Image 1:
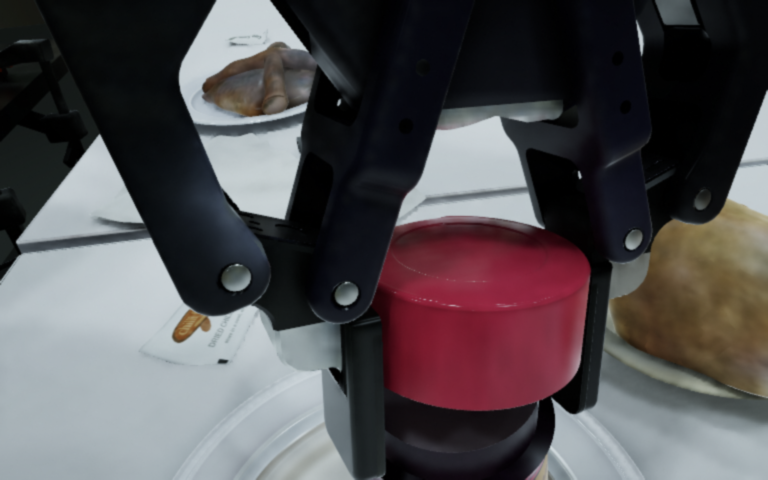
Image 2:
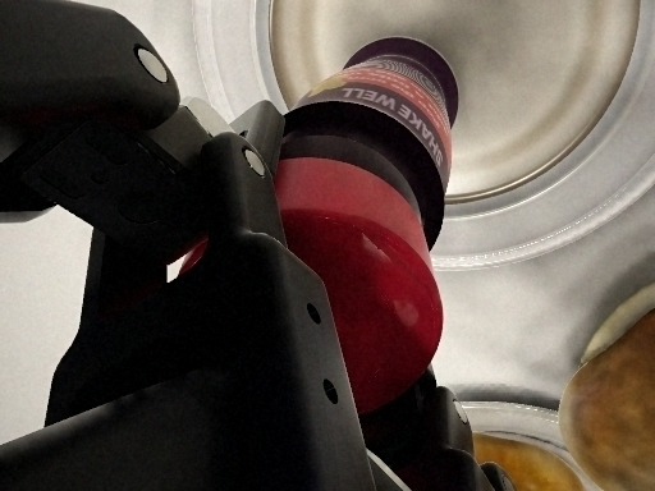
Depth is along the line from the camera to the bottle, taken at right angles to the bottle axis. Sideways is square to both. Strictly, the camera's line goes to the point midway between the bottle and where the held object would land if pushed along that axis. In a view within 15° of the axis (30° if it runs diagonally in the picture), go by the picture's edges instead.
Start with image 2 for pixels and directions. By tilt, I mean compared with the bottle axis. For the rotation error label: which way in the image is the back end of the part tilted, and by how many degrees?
Right, 13°
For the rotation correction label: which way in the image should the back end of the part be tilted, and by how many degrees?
Left, 13°
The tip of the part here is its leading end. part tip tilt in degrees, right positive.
-13
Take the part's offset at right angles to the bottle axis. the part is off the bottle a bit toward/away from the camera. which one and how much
away, 3.7 mm
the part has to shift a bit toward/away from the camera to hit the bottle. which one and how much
toward, 3.7 mm
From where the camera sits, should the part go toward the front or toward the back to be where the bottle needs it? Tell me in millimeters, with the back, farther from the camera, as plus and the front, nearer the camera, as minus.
-3.7 mm
